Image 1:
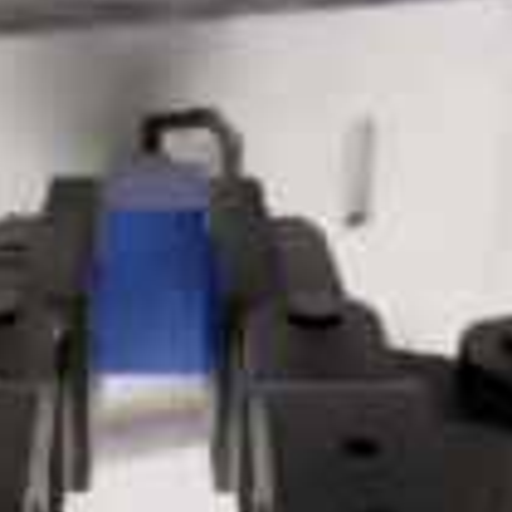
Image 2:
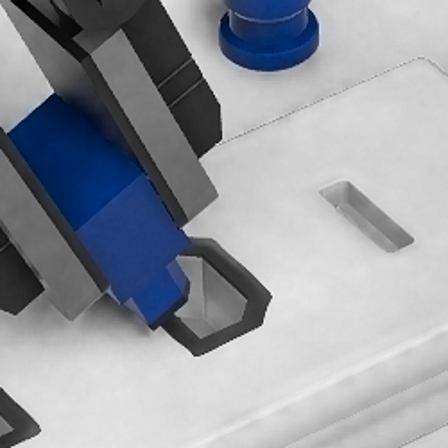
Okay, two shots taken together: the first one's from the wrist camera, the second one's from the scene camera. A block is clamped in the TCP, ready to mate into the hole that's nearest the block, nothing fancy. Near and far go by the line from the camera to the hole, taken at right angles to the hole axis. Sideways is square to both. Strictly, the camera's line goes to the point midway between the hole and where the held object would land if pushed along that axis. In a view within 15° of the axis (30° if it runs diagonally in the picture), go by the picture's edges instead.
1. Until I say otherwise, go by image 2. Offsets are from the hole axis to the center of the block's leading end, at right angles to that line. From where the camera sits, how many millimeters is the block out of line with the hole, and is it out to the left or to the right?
6.7 mm, to the left

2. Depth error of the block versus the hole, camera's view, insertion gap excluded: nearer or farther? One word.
nearer

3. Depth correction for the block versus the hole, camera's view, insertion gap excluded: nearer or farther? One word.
farther

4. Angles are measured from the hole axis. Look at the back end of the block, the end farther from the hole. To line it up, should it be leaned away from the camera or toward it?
Away

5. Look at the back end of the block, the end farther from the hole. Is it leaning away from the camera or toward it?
Toward it

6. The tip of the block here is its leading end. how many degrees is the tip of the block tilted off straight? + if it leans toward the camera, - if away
-12°

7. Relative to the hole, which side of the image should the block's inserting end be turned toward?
Left

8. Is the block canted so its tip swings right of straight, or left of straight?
Right
